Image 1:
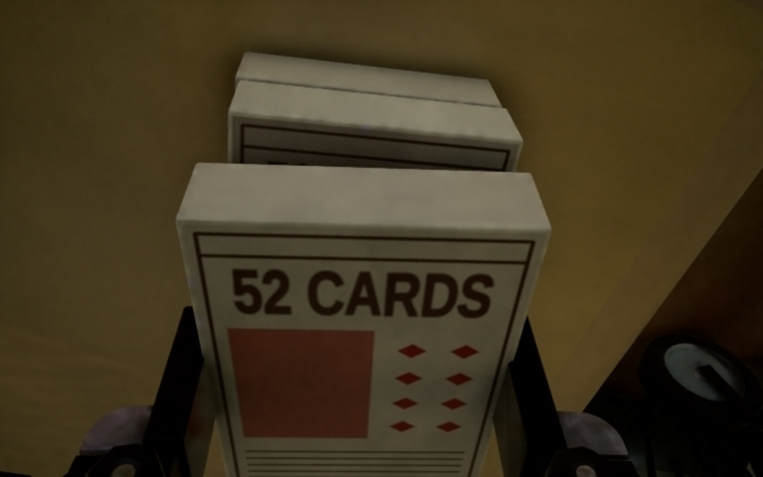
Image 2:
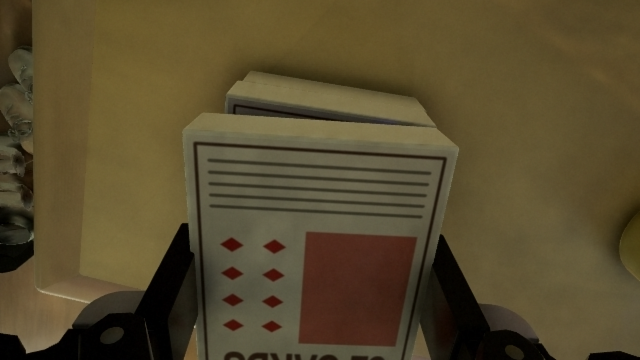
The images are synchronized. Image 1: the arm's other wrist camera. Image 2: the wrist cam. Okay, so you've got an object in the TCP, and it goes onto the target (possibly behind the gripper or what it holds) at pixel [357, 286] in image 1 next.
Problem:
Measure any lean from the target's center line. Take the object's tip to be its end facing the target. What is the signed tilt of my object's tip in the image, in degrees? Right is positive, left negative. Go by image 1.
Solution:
1.5°
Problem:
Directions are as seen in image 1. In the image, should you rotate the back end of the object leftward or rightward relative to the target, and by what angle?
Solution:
Rightward, 1.5°
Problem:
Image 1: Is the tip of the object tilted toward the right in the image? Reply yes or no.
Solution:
yes
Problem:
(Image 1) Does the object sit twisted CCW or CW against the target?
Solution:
It sits twisted 4.8° CCW.
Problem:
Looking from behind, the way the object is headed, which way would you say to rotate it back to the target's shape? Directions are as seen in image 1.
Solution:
Clockwise.
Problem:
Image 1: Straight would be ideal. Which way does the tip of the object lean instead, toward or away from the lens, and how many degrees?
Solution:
Toward the lens, 4.5°
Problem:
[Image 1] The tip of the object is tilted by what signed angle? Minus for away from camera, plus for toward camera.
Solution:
+4.5°
